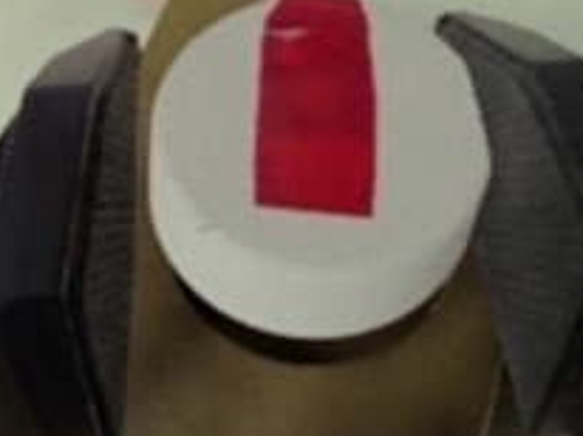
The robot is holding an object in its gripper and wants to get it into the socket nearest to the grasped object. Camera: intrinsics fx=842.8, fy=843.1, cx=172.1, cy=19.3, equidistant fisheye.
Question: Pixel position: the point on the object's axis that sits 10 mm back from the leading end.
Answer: x=322, y=139
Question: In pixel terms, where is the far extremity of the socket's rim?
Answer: x=335, y=85
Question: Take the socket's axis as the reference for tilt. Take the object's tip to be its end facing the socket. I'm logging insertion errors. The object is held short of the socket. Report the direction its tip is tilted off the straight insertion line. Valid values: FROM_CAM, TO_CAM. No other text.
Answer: TO_CAM
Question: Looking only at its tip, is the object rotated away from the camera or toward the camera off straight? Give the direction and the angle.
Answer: Toward the camera, 7°
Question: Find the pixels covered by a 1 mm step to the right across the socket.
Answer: 7.3
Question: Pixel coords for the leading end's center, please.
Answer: x=314, y=183
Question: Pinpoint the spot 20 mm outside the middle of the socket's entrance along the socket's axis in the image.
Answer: x=326, y=153
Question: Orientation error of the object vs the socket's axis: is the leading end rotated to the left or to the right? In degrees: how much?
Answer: 0 degrees
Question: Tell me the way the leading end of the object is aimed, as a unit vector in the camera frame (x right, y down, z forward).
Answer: [0.06, 0.66, 0.75]
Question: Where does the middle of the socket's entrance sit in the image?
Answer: x=316, y=215
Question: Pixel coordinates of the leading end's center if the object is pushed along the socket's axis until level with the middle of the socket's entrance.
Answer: x=309, y=219
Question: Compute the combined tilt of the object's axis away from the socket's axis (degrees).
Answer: 7
